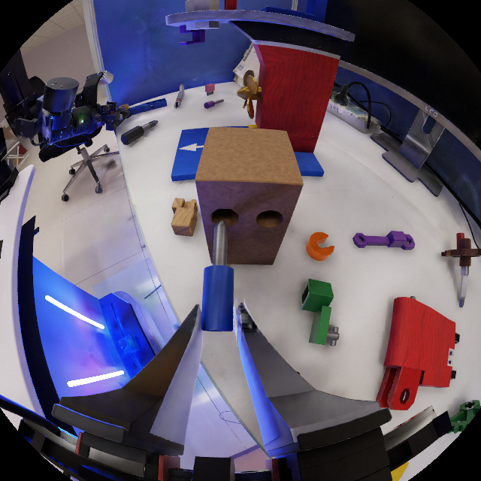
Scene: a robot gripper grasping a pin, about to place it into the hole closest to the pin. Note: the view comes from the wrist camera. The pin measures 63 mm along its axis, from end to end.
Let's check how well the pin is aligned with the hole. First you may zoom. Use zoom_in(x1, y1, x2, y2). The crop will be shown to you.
zoom_in(130, 160, 290, 320)
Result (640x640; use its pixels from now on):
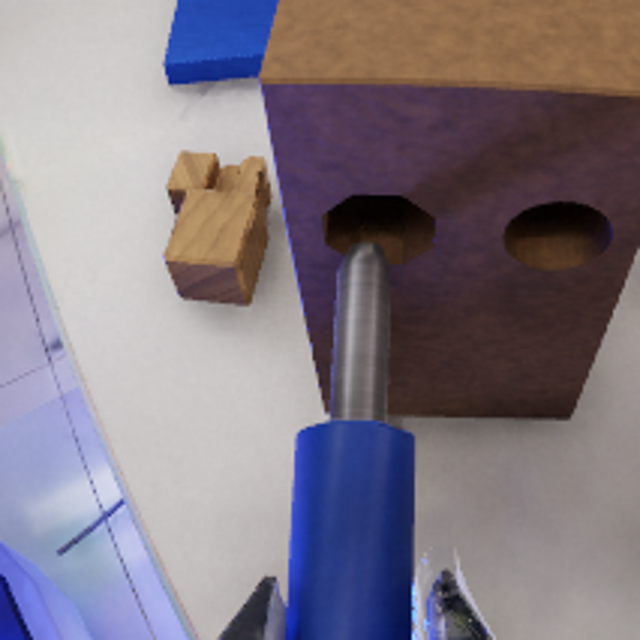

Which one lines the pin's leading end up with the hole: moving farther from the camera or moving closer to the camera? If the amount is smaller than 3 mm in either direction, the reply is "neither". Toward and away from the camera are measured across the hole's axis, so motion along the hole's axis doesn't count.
neither

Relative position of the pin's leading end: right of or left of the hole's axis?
left

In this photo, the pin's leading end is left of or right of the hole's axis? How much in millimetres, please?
1.7 mm left

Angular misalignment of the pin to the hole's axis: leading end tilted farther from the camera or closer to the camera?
closer

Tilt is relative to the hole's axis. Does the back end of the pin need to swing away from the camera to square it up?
No

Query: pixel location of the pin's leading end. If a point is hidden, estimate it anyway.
(366, 249)

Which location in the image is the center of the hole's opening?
(378, 231)

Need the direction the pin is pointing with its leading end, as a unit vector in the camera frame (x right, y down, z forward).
[0.00, -0.91, 0.42]

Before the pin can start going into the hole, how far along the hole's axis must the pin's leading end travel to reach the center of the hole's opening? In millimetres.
2.7 mm

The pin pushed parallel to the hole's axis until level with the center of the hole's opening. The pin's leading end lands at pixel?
(367, 234)

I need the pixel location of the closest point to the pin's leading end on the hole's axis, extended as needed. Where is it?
(377, 245)
